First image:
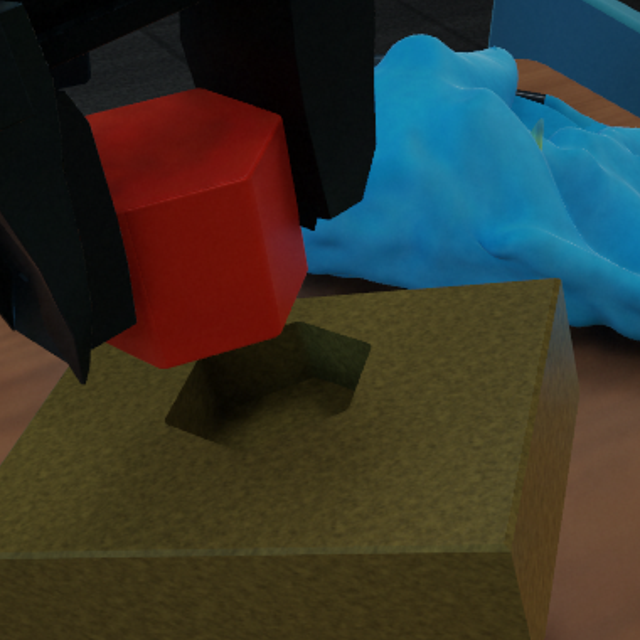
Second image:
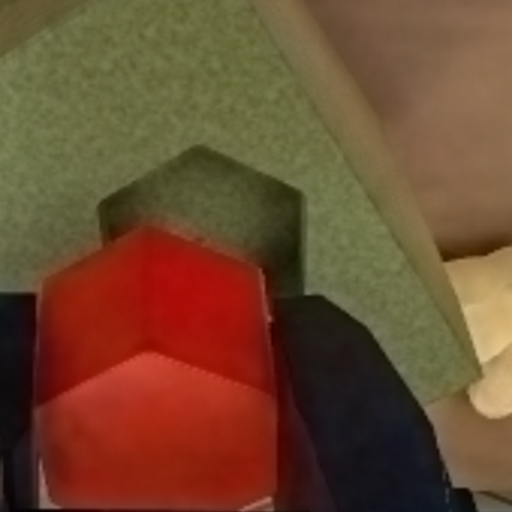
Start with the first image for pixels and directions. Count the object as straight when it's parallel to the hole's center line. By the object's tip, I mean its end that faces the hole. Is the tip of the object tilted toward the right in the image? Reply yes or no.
no

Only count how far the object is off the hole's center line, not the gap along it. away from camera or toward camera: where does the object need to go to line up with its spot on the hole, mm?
away from camera, 4 mm

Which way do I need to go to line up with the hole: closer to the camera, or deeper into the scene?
Deeper into the scene.

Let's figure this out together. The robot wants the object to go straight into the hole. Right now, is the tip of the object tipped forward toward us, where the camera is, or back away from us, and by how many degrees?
Back away from us, 6 degrees.

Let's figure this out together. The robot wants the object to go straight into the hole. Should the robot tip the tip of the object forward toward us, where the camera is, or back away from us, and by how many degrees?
Forward toward us, 6 degrees.

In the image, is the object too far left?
Yes

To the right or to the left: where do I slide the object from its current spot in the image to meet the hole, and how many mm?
To the right, 6 mm
